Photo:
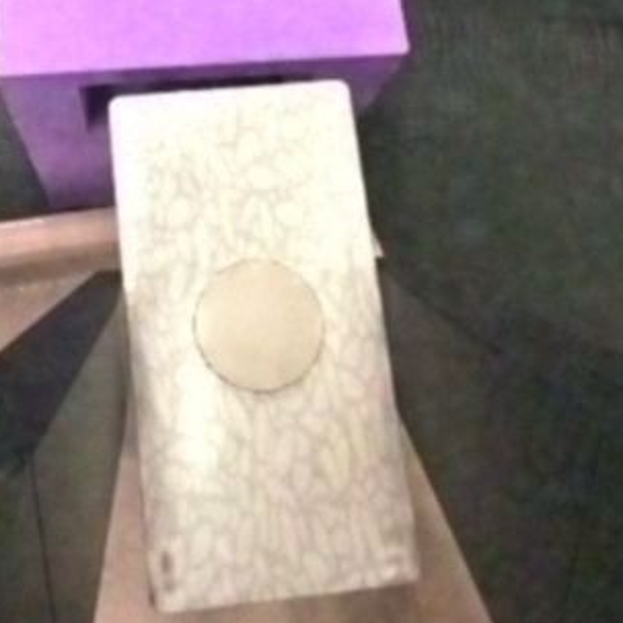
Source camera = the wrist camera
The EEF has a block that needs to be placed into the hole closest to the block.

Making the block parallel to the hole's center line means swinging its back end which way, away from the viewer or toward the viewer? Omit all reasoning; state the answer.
toward
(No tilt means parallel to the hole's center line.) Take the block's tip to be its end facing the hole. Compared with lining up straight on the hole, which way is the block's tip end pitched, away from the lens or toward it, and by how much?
Toward the lens, 5°
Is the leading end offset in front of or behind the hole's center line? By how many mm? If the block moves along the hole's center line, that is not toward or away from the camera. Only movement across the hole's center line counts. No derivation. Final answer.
in front, 5.2 mm
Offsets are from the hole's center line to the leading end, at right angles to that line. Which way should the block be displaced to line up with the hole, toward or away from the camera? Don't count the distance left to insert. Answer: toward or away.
away
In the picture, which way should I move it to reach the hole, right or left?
left
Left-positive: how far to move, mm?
4.8 mm
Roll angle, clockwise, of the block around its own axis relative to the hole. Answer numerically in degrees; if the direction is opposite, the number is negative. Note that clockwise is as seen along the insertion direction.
+1
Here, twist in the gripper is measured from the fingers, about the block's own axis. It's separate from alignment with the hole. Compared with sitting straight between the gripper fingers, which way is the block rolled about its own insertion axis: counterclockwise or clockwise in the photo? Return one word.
clockwise
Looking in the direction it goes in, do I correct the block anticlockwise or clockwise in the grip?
anticlockwise
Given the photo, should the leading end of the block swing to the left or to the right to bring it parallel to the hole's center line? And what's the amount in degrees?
0°
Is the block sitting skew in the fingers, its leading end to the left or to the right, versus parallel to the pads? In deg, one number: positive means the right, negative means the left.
-3
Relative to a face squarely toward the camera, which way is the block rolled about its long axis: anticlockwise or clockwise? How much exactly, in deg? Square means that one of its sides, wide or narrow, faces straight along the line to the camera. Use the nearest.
clockwise, 9°
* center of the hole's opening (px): (192, 106)
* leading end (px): (221, 108)
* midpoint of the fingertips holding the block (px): (235, 297)
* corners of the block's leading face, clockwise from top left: (108, 94), (348, 77), (314, 120), (111, 134)
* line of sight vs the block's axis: 72°
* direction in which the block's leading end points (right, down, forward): [-0.09, -0.97, 0.21]
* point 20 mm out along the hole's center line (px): (203, 218)
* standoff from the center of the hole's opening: 3.2 mm
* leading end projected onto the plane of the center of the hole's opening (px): (219, 90)
